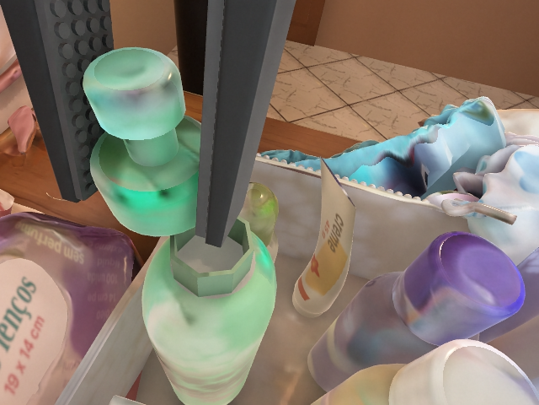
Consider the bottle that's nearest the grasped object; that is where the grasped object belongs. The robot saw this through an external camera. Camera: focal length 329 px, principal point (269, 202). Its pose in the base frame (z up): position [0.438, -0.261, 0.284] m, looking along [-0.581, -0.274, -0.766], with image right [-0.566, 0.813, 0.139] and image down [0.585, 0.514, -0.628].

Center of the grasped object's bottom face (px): (166, 189)
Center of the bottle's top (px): (211, 238)
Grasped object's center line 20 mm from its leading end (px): (152, 144)
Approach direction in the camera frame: [-0.14, 0.63, 0.77]
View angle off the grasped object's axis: 37 degrees
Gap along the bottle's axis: 11.8 mm
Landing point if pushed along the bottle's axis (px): (170, 212)
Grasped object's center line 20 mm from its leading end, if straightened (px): (158, 139)

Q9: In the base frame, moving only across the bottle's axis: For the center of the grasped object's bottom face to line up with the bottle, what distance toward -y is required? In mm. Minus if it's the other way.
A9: -17.6

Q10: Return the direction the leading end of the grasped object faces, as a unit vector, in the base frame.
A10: [-0.12, -0.01, -0.99]

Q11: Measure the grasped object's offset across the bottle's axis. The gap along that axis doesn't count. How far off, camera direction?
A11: 12.3 mm too far from the camera.

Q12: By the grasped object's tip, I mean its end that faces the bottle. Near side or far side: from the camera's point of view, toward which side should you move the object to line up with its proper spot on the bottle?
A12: Near side

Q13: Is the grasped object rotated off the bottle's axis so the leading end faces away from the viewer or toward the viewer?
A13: Away

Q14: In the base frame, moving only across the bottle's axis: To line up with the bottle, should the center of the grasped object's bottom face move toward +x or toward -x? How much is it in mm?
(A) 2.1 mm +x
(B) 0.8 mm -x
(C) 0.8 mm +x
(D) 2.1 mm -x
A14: B

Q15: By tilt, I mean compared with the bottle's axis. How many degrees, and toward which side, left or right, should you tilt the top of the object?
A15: 4 degrees, right

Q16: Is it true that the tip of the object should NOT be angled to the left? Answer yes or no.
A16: no
